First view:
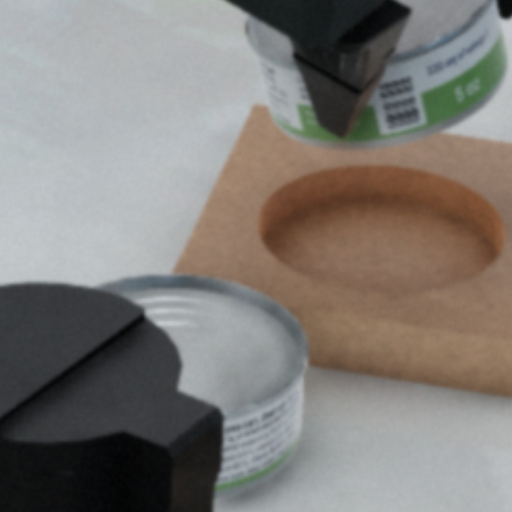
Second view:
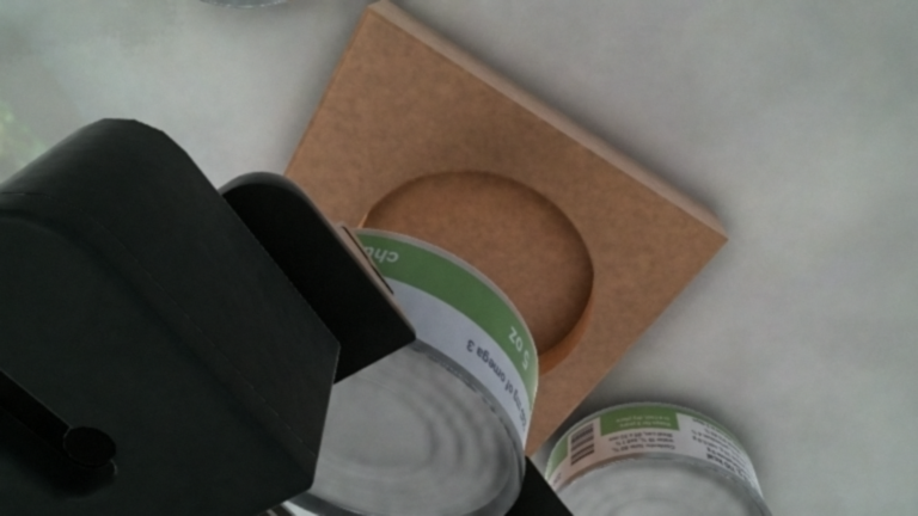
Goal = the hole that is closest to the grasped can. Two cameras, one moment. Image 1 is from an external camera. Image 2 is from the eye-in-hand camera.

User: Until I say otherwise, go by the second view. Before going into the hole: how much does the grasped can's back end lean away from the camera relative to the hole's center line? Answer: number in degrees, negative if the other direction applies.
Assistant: 15
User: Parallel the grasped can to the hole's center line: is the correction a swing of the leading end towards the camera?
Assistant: no
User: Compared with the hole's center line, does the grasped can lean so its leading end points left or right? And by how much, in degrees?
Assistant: right, 1 degree
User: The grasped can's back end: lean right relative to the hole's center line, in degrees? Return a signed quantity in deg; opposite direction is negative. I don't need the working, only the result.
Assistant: -1
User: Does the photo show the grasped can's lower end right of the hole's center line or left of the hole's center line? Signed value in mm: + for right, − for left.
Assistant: -16.0
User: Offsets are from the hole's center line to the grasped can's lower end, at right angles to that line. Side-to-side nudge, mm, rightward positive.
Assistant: 16.0 mm
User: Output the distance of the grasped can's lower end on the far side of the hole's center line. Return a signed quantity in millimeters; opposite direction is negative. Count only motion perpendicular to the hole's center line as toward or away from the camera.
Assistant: -1.0
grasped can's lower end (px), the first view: (390, 92)
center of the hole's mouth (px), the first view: (381, 227)
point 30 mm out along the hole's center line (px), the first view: (386, 151)
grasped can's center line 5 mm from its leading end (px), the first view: (387, 79)
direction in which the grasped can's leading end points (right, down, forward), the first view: [0.20, 0.84, 0.50]
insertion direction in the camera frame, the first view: [-0.06, 0.85, 0.52]
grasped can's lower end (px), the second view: (394, 340)
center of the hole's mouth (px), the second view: (467, 288)
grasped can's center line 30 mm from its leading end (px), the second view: (356, 426)
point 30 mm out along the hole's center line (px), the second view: (454, 335)
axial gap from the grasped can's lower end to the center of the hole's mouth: 43.9 mm
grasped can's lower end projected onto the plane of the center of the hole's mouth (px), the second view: (424, 270)
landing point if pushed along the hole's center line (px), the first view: (383, 203)
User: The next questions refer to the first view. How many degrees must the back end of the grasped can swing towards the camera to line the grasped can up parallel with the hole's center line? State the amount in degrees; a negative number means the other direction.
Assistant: 0
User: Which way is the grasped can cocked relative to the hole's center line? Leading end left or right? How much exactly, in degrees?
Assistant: right, 15 degrees
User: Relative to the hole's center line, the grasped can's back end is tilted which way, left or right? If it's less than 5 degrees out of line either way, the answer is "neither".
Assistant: left
